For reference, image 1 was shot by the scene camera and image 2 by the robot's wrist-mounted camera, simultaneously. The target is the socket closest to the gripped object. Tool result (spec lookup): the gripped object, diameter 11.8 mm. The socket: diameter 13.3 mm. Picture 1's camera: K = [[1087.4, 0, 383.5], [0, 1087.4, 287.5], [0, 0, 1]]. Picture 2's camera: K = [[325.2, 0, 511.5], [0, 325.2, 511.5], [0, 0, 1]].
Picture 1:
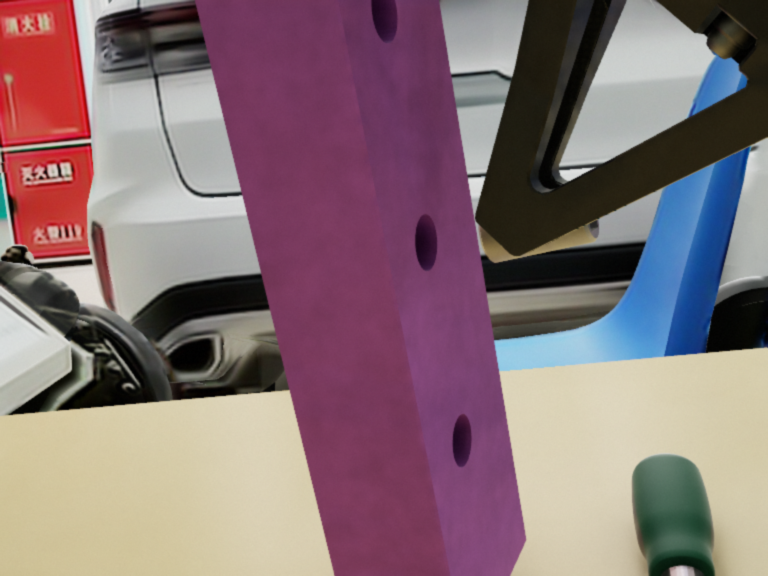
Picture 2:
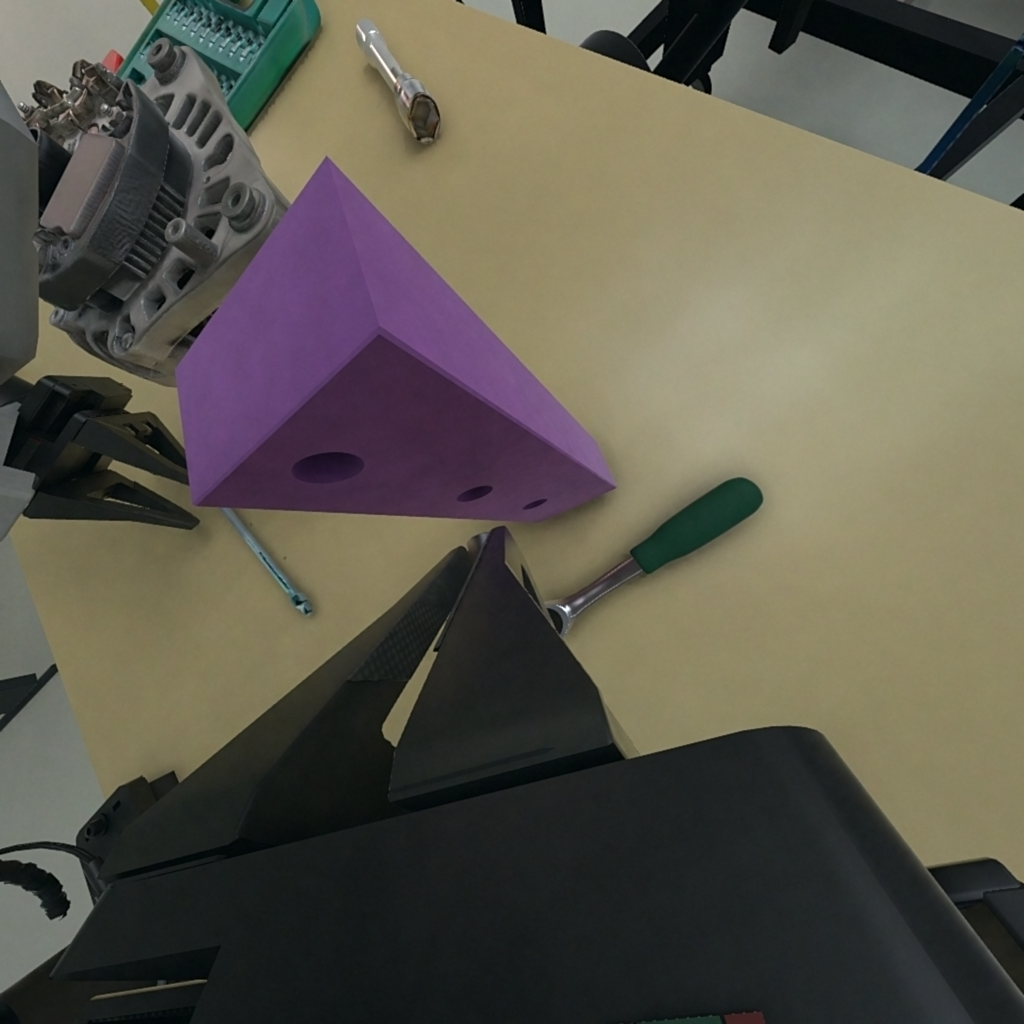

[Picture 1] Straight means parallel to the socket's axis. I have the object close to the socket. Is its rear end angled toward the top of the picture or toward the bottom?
Top
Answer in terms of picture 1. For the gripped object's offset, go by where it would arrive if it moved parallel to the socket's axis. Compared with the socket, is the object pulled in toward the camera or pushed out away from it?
Pulled in
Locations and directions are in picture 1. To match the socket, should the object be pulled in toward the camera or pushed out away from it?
Pushed out
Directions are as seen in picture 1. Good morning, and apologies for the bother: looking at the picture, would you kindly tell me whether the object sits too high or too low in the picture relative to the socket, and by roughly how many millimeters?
Too high, by 0.7 mm
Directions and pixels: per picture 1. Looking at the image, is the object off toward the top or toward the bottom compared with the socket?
It's off toward the top of the image.
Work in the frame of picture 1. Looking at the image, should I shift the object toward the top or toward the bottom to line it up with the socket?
Shift it toward the bottom of the image.
